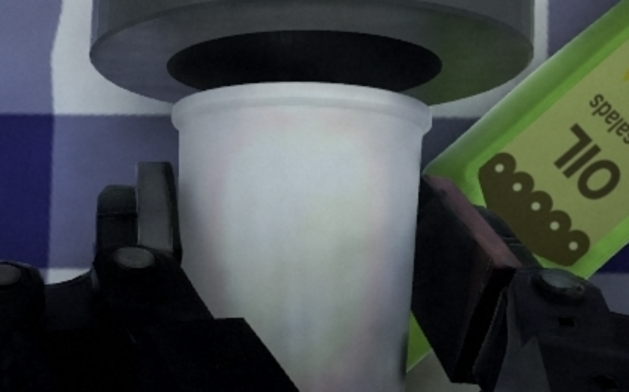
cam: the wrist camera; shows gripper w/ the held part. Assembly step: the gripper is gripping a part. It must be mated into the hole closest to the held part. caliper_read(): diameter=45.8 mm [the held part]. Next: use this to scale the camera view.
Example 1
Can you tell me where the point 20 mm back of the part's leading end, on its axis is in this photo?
(293, 222)

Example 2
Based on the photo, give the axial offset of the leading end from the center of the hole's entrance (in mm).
5.8

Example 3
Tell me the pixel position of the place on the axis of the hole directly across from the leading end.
(298, 103)

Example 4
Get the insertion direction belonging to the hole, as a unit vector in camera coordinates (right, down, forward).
[0.05, -0.99, 0.10]

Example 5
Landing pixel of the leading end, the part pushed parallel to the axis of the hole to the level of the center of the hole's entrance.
(299, 82)

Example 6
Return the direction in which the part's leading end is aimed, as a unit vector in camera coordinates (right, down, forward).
[0.06, -0.99, 0.11]

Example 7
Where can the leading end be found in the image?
(298, 113)

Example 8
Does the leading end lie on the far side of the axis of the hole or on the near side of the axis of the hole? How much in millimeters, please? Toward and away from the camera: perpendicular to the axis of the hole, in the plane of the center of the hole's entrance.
7.9 mm to the far side

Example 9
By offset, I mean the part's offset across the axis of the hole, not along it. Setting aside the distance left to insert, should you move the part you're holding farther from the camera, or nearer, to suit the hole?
Nearer

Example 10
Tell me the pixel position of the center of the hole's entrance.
(299, 71)

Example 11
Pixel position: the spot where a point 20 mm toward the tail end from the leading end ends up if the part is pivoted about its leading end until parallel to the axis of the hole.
(294, 223)

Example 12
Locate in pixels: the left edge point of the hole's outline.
(167, 71)

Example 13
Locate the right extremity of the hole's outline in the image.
(440, 71)
